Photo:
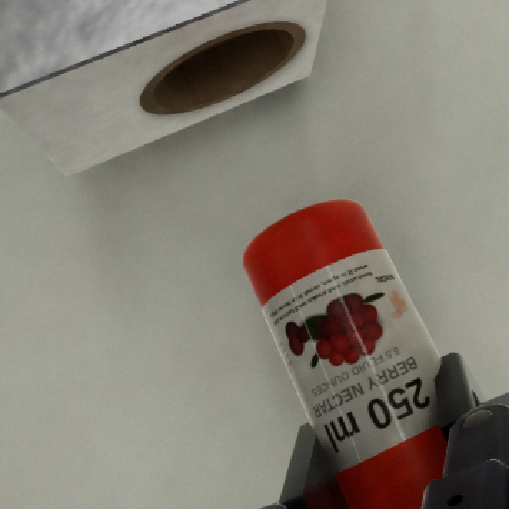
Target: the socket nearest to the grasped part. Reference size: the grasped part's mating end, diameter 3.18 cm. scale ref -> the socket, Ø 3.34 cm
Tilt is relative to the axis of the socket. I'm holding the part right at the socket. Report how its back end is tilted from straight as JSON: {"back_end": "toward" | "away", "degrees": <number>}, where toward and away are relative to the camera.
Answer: {"back_end": "toward", "degrees": 9}

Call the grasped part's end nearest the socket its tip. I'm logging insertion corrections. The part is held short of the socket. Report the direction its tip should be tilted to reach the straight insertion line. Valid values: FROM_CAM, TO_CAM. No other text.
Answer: TO_CAM

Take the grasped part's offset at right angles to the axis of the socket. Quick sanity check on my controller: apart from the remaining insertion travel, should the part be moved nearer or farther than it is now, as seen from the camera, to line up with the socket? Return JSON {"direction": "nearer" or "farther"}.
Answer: {"direction": "nearer"}

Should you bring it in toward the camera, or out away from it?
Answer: In toward the camera
